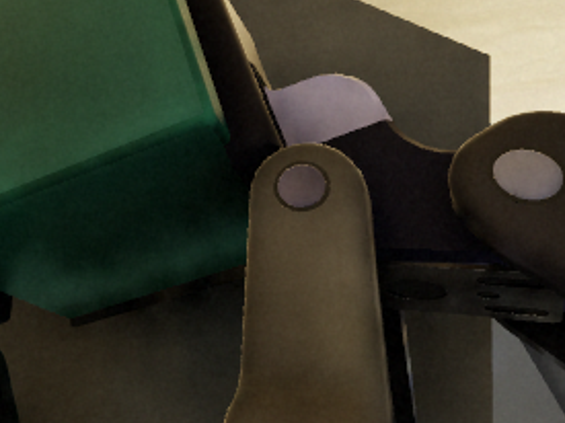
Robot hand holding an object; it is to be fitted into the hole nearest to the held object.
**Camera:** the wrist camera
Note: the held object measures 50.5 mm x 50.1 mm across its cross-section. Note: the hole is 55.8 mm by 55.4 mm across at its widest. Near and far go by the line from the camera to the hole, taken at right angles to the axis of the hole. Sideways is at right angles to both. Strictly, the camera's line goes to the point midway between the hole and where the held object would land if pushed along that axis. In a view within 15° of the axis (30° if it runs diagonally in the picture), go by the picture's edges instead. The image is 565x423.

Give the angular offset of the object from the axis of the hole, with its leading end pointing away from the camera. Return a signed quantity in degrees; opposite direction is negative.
0

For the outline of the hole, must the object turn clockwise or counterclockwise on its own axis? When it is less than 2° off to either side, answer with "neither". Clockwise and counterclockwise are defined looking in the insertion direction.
neither

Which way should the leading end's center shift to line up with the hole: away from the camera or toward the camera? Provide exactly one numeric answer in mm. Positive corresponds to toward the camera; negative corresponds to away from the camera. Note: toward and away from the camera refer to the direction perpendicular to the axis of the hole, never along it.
-4.3

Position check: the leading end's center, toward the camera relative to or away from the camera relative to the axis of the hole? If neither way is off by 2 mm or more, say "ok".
Toward

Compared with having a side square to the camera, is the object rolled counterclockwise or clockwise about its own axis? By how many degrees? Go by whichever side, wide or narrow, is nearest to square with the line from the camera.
Clockwise, 29°
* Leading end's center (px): x=154, y=172
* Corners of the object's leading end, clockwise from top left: x=54, y=121, x=226, y=47, x=304, y=247, x=68, y=323
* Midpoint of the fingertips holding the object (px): x=89, y=68
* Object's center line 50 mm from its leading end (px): x=31, y=49
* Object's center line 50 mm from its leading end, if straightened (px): x=31, y=50
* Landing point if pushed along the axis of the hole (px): x=170, y=187
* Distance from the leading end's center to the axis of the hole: 4.3 mm
